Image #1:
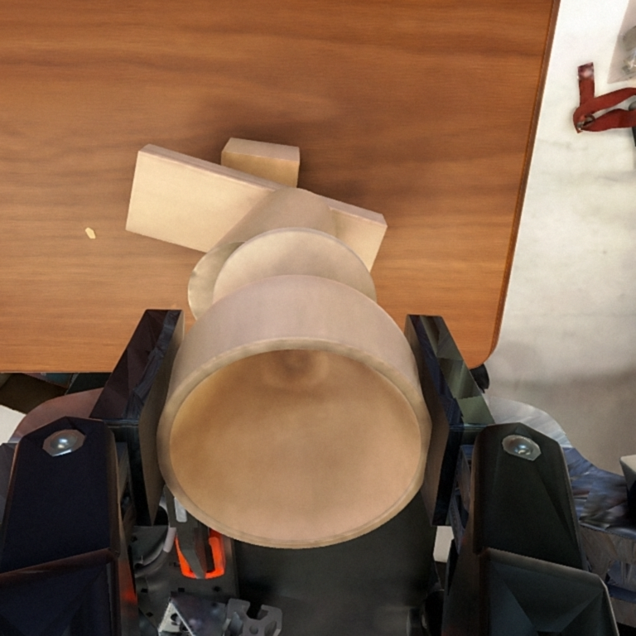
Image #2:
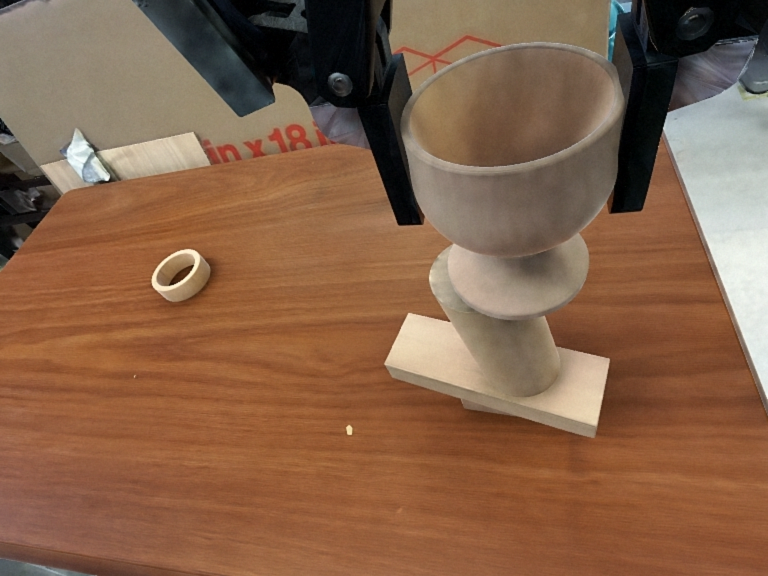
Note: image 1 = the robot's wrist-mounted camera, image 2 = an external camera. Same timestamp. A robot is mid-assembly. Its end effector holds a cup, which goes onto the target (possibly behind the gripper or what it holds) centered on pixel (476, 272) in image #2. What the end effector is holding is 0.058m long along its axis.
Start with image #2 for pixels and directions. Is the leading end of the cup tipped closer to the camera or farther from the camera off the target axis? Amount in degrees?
1 deg farther
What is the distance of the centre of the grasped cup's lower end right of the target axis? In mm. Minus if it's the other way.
12.2
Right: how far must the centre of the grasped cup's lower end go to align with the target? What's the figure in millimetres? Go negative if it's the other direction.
-12.2
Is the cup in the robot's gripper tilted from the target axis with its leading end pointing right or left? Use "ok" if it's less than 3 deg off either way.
ok
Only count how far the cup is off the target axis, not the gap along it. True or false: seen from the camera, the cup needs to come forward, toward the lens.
False
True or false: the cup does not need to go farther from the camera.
False
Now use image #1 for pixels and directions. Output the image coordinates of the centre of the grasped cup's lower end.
(295, 301)
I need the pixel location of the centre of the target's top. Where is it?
(248, 298)
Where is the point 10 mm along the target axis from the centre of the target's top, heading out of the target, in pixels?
(244, 316)
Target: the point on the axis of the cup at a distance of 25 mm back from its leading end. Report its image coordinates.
(295, 353)
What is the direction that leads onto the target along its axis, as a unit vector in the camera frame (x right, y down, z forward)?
[-0.02, -0.46, 0.89]
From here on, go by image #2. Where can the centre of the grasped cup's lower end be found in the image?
(515, 266)
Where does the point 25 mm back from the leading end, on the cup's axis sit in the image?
(512, 208)
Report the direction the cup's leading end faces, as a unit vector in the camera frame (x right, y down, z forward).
[0.26, 0.58, 0.77]
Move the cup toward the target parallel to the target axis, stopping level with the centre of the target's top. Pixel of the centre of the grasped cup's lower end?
(515, 269)
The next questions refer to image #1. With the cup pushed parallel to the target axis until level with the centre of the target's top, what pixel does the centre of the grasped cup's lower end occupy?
(295, 298)
